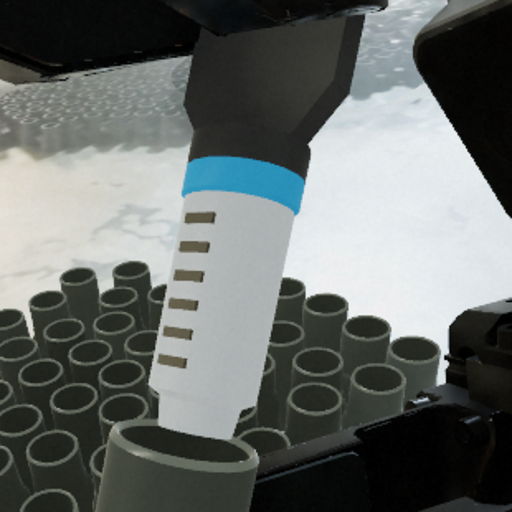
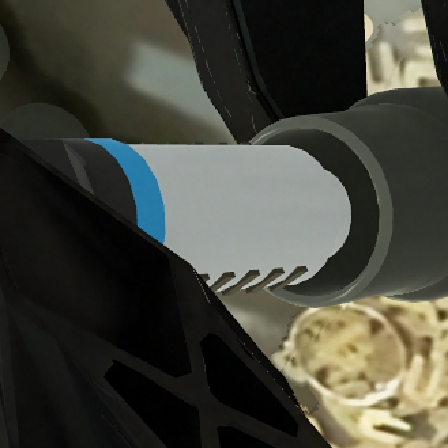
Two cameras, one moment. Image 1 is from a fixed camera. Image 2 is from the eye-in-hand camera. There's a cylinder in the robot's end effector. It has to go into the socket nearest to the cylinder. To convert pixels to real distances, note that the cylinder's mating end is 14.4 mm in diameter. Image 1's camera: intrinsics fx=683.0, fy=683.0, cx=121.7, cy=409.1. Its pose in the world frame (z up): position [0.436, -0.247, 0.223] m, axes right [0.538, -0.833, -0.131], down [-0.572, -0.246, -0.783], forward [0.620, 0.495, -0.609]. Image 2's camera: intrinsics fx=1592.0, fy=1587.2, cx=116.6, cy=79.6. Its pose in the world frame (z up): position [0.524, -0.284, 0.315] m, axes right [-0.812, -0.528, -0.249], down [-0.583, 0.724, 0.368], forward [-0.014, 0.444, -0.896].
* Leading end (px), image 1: [194, 431]
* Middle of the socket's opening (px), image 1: [184, 439]
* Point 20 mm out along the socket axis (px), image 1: [211, 295]
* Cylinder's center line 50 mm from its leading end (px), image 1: [269, 52]
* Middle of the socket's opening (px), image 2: [302, 212]
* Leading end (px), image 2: [313, 213]
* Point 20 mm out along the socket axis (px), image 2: [194, 231]
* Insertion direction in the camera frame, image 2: [0.62, -0.03, 0.78]
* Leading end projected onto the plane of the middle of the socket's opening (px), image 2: [323, 212]
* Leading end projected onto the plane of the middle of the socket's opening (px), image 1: [191, 445]

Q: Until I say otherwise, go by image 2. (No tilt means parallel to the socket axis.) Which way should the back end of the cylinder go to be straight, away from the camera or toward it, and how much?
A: Toward the camera, 7 degrees.

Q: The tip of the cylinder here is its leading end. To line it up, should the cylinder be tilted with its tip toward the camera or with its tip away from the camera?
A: Tilt it 7° with its tip away from the camera.

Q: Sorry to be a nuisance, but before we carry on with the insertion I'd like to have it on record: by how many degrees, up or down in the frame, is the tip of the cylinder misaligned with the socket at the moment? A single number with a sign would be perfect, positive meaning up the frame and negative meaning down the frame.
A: -5°

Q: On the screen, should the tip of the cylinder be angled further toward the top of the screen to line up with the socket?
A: Yes
